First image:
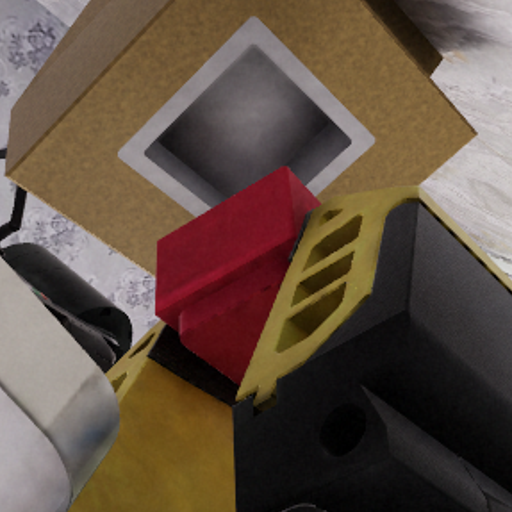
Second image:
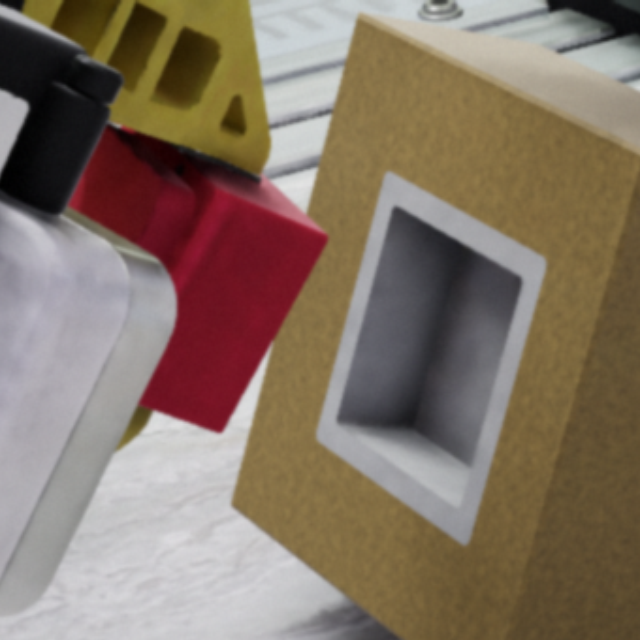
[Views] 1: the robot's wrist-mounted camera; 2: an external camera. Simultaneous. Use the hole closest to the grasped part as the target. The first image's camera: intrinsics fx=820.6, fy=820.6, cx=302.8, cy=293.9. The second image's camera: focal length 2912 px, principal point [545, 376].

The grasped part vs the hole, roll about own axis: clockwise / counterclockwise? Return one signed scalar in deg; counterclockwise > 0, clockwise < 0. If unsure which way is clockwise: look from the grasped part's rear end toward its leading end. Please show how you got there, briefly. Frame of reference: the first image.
Across its leading end, its midline runs from [205, 282] to [330, 213]
Matched to the hole, that would run from [210, 286] to [326, 208]
So it's rolled about 6° clockwise
So: -6
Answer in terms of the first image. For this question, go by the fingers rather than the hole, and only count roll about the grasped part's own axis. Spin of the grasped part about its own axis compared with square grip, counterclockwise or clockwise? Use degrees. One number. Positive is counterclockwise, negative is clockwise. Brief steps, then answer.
Across its leading end, its midline runs from [205, 282] to [330, 213]
Square in the fingers, that would run from [210, 286] to [325, 208]
So it's rolled about 6° clockwise
So: -6
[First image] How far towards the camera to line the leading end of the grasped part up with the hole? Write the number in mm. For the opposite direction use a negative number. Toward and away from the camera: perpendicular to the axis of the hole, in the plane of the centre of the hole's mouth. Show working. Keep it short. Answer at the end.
The first image: leading end at [265, 249], hole at [250, 147]
The second image: leading end at [230, 291], hole at [425, 353]
Let g be the gap along the axis, d the offset away from the first image's camera, and s the offset to the right in the first image
s ≈ -4.7 mm
In the first image it looks 20.1 mm out along the axis: 0.48 g + 0.88 d + 0.02 s = 20.1
In the second image it looks 28.1 mm out along the axis: 0.81 g + 0.43 d + 0.39 s = 28.1
Solving: g = 34.9 mm, d = 3.9 mm
So: 3.9
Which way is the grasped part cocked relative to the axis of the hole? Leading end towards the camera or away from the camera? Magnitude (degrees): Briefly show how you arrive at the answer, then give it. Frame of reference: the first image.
If it were straight, the grasped part would be seen about 36° from end-on
It's seen about 45° from end-on
Its rear end leans 45 - 36 = 9° away from the camera, so its leading end points towards the camera
So: towards, 9°
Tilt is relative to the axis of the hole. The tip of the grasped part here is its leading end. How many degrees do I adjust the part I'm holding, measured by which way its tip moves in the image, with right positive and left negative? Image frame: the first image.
-10°
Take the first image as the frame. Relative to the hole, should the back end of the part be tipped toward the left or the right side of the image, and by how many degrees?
Toward the right side, 10 degrees
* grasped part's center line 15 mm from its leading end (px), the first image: [271, 304]
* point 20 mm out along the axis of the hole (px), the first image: [267, 189]
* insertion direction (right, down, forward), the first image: [-0.23, -0.59, 0.77]
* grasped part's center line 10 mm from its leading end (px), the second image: [173, 268]
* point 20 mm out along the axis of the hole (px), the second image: [313, 342]
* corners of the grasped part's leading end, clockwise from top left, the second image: [240, 152], [331, 237], [221, 436], [137, 341]
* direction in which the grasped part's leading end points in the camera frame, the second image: [0.73, 0.30, 0.61]
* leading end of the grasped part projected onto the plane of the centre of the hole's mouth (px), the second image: [430, 312]
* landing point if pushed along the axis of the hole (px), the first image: [237, 168]
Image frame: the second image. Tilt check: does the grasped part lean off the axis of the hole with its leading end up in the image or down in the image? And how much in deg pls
down, 13°
